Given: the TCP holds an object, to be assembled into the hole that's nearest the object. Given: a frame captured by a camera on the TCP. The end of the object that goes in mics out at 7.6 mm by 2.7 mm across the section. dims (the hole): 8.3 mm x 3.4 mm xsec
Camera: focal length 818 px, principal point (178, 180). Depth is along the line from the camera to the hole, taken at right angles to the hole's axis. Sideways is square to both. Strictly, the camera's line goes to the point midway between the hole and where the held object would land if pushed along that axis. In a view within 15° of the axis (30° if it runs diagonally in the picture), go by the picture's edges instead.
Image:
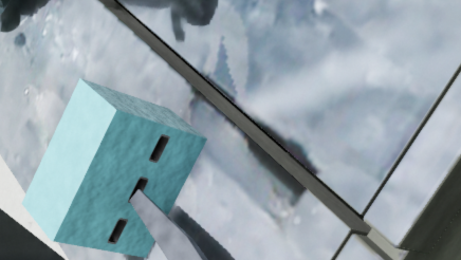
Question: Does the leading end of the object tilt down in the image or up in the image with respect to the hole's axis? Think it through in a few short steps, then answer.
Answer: Leading end at (134, 194)
20 mm back along its center line: (164, 230)
If it were straight, that would be at (167, 227)
The difference has a component of 4.2 px down in the image
At about 3.37 px/mm, that's 4.2 / 3.37 = 1.2 mm
Its rear end leans asin(1.2 / 20) = 3° that way, so its leading end points up in the image
Final answer: up

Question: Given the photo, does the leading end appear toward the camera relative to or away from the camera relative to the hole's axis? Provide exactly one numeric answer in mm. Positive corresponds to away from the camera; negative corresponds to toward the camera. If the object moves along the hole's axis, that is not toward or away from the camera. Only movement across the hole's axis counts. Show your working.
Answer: Leading end at (134, 194), hole at (138, 190)
Gap along the axis ≈ 2.9 mm
Pushed straight in, it lands at (130, 190)
Its miss has a component of 5.6 px toward the camera
Scale that way ≈ 2.32 px/mm
Offset = 5.6 / 2.32 = 2.4 mm
Final answer: -2.4

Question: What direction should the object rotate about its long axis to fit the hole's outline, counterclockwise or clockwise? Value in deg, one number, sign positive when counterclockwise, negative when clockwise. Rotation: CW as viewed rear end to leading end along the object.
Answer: 13
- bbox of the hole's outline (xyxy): [128, 178, 147, 202]
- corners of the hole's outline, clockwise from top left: (139, 178), (147, 180), (136, 202), (128, 200)
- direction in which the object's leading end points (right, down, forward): [-0.48, -0.51, 0.71]
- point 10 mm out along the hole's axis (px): (153, 205)
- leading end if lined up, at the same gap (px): (142, 194)
